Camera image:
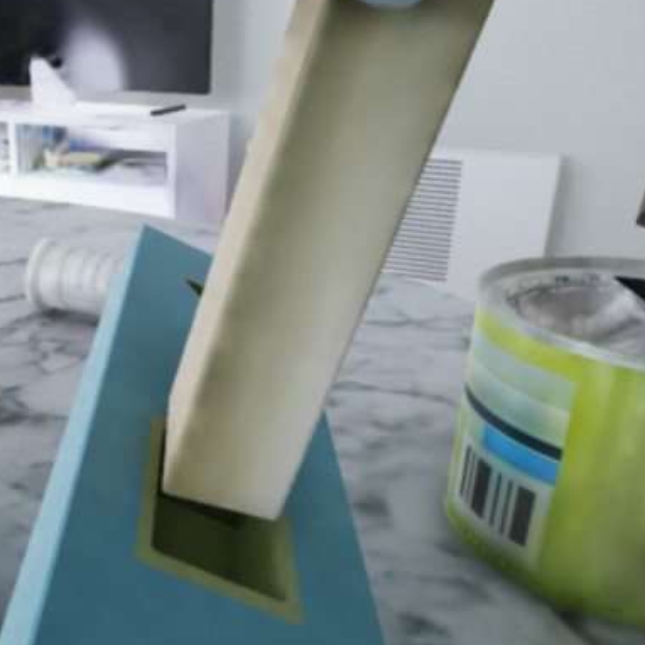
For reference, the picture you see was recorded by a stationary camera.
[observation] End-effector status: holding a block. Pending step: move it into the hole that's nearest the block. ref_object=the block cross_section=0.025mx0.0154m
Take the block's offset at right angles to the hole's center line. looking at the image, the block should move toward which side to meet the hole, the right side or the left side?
the right side
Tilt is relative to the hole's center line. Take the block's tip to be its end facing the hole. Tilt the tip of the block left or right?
Left
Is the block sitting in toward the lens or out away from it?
out
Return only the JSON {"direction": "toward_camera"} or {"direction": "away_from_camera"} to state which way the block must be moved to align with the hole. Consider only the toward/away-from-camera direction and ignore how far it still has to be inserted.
{"direction": "toward_camera"}
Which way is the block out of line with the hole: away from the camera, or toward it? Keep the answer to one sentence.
It is out of line away from the camera.
